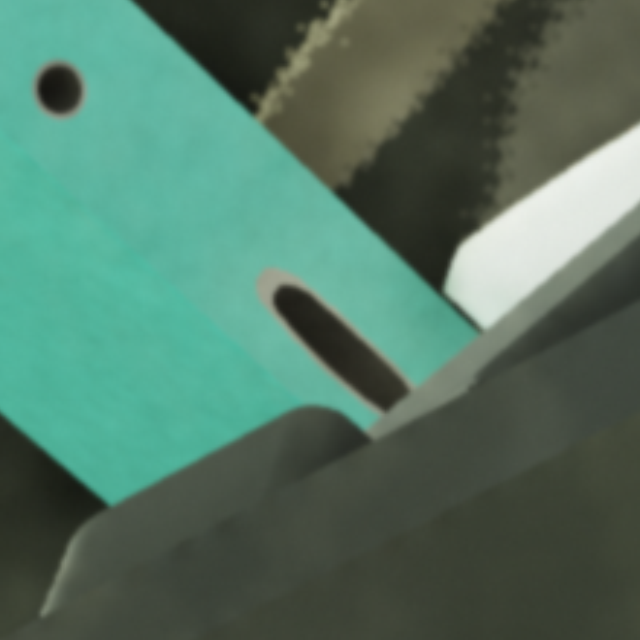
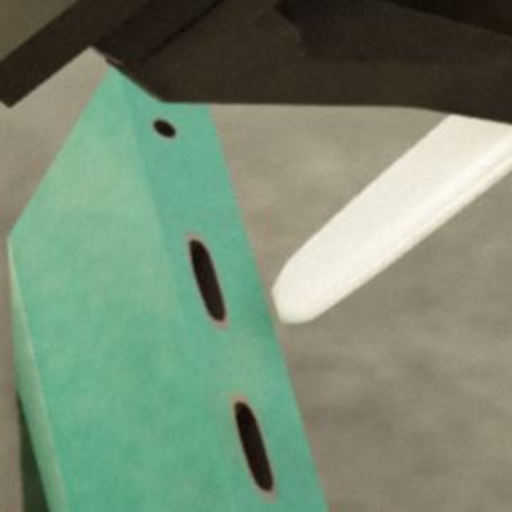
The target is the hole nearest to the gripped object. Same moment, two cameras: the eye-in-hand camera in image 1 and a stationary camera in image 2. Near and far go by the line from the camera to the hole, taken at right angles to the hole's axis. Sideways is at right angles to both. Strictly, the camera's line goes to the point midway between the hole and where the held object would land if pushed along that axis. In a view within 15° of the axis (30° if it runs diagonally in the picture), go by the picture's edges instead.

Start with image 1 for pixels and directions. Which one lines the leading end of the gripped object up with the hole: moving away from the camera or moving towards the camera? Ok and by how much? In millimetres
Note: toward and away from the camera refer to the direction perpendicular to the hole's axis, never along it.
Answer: 10.0 mm towards
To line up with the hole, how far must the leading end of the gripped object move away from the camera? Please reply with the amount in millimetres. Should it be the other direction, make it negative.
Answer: -10.0
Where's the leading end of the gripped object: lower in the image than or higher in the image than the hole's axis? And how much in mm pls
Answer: 1.5 mm higher
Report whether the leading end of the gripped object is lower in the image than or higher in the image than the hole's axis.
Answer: Higher
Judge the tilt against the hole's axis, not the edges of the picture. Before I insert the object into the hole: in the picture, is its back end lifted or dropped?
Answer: Lifted
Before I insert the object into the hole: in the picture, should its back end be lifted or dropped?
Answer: Dropped
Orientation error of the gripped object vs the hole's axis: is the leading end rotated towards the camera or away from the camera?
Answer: Towards
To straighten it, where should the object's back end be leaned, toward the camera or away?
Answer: It should be leaned toward the camera.
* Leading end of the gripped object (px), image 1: (468,314)
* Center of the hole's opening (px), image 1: (346,354)
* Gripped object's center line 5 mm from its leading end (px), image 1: (515,288)
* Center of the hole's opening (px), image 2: (206,280)
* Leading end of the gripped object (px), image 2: (276,308)
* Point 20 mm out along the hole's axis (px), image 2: (274,178)
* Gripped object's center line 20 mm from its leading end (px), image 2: (385,220)
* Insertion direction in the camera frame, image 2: [-0.44, 0.67, 0.60]
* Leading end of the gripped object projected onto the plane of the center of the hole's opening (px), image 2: (266,322)
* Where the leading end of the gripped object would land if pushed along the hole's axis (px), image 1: (445,318)
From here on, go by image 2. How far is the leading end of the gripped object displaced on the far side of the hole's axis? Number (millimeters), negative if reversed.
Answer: -0.4
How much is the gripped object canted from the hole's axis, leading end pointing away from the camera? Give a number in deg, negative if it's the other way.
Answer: -14.1
